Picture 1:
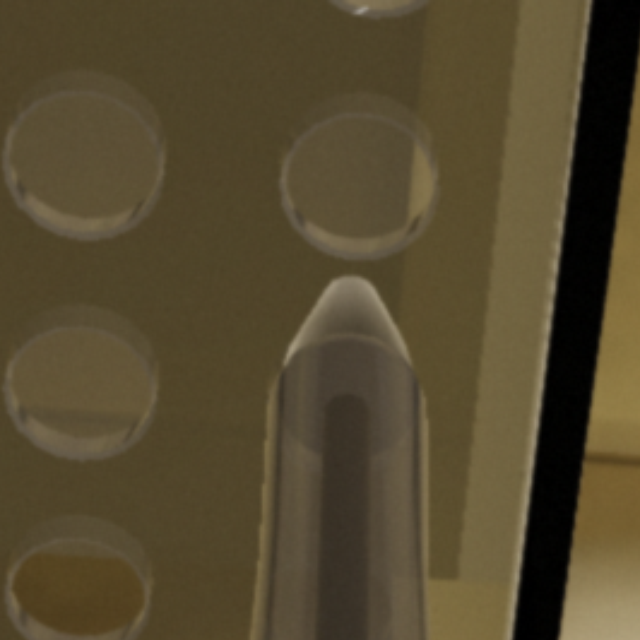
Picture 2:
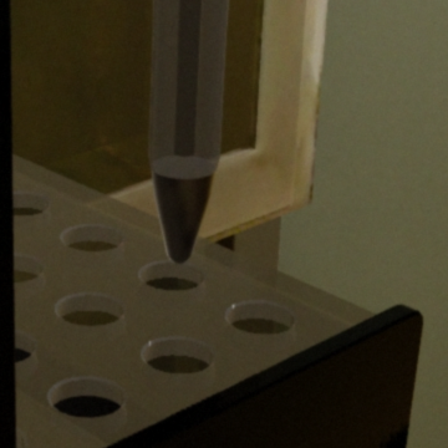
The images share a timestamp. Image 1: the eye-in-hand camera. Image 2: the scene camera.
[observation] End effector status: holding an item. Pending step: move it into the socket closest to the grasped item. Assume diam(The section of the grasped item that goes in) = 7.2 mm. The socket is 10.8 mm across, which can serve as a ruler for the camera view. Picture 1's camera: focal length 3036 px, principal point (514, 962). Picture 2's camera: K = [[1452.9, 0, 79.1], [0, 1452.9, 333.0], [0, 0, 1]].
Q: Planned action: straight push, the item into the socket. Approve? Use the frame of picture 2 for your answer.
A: Yes. It's lined up and straight, so guide it straight in.

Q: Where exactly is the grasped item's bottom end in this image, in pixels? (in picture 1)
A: (350, 293)

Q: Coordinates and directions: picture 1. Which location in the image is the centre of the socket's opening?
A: (359, 187)

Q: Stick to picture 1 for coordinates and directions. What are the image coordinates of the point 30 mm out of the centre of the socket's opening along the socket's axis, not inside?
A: (358, 396)

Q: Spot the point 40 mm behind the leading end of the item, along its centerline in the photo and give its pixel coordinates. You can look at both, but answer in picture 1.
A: (342, 603)

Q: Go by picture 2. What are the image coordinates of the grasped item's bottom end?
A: (179, 260)

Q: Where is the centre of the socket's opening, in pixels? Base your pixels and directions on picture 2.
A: (178, 355)

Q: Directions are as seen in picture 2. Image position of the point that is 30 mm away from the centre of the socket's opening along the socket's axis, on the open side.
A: (184, 176)

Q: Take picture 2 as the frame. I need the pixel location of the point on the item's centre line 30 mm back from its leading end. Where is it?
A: (187, 67)

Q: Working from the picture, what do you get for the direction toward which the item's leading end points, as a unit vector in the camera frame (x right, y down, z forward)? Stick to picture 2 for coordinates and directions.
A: [-0.01, 0.89, 0.46]

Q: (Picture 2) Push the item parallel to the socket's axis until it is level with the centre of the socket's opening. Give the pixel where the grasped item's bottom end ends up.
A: (176, 353)

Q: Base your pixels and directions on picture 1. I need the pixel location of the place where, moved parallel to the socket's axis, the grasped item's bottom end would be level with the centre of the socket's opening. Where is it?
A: (351, 185)

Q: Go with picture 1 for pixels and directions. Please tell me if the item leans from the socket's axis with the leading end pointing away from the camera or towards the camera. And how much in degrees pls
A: Away, 2°

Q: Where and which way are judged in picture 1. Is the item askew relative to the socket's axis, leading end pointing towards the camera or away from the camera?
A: Away
